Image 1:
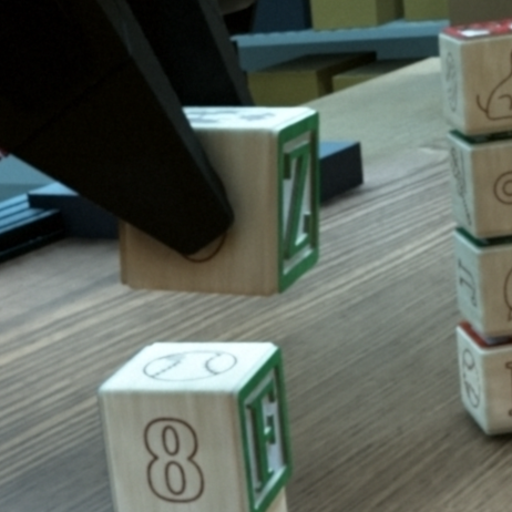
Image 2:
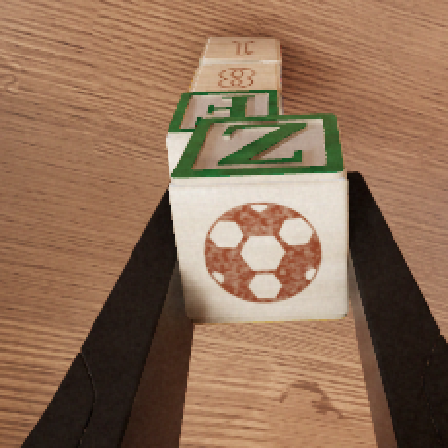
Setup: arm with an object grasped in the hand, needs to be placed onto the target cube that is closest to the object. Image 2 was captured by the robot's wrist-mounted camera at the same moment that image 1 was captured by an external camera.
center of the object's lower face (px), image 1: (222,275)
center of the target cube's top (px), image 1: (190,364)
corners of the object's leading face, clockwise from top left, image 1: (120,289), (174,256), (319,262), (278,298)
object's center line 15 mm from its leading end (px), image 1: (221,196)
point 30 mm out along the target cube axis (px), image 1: (171,220)
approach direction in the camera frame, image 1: [0.14, 0.95, 0.29]
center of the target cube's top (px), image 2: (226,182)
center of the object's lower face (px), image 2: (272,177)
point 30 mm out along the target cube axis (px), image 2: (218,253)
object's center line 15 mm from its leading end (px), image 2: (268,211)
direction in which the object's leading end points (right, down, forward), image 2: [-0.01, -0.34, 0.94]
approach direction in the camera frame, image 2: [-0.08, -0.41, 0.91]
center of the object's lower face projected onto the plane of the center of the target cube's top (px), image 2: (271,133)
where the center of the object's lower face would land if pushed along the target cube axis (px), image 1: (235,386)
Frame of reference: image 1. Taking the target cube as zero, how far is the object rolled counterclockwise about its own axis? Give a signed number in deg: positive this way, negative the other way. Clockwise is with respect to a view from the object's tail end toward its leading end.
1
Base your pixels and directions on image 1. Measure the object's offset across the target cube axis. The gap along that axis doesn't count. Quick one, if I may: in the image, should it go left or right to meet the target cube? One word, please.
left
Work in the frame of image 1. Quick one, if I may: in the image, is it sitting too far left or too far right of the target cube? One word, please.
right
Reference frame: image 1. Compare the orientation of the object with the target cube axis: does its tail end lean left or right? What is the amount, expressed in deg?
6 degrees right
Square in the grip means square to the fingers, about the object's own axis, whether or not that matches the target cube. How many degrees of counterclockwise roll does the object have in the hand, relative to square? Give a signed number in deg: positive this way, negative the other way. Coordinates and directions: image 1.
-1
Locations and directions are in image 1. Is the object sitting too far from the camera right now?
No
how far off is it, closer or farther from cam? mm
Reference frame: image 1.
closer, 16.6 mm
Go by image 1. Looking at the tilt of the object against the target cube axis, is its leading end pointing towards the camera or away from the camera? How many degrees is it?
2 degrees towards
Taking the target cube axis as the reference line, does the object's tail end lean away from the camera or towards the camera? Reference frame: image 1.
away
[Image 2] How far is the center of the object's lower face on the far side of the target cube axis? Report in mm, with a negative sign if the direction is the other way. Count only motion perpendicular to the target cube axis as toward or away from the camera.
-15.0
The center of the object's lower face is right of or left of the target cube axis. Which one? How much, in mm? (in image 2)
10.9 mm right
